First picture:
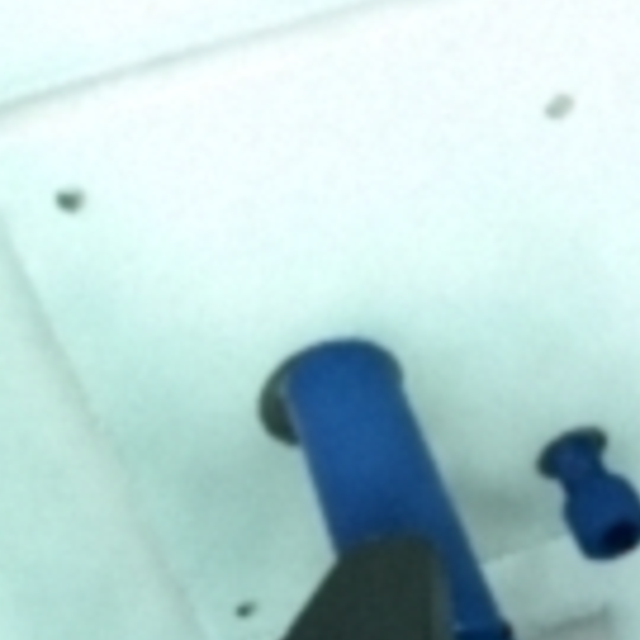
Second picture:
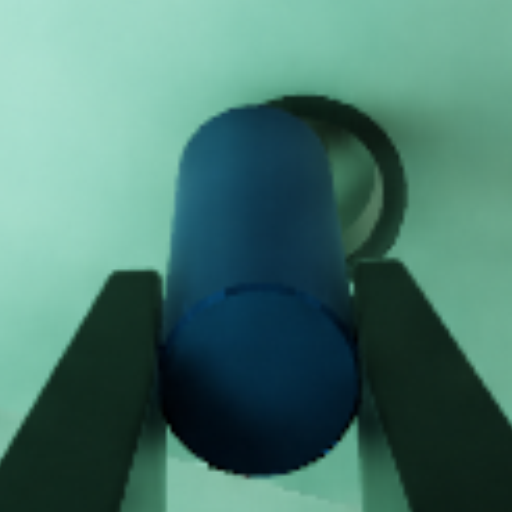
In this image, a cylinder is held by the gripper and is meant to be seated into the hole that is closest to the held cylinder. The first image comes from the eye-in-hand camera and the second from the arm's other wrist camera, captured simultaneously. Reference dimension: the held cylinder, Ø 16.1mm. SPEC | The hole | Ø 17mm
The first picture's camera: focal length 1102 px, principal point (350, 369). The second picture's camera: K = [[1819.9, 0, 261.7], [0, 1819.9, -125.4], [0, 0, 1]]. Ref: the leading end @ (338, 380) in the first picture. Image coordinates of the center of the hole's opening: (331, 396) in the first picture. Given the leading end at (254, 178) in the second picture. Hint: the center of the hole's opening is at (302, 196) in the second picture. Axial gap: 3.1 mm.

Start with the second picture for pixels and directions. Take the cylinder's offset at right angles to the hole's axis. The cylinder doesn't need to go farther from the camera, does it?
Yes, it does.

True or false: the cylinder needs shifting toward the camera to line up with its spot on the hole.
False

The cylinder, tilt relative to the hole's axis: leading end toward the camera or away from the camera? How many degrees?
0°

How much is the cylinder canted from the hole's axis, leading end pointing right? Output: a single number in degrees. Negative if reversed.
1

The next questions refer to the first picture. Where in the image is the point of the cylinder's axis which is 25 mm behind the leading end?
(387, 510)

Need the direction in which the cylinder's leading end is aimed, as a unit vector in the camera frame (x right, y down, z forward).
[-0.25, -0.65, 0.72]

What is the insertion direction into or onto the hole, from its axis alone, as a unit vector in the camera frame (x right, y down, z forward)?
[-0.27, -0.66, 0.70]

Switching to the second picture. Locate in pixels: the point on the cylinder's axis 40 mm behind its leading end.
(258, 335)

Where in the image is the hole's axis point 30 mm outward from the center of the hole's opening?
(320, 305)

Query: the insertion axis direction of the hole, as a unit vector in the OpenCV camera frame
[-0.03, -0.15, 0.99]

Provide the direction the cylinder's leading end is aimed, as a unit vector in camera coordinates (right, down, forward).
[-0.01, -0.16, 0.99]

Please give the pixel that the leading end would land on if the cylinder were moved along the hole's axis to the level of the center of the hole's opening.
(253, 168)

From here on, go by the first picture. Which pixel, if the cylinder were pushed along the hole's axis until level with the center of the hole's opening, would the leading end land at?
(333, 366)

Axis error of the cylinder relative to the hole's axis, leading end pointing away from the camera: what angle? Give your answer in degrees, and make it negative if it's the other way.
1

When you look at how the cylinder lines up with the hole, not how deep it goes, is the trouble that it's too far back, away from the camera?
No

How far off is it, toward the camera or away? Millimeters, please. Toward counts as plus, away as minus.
+5.8 mm
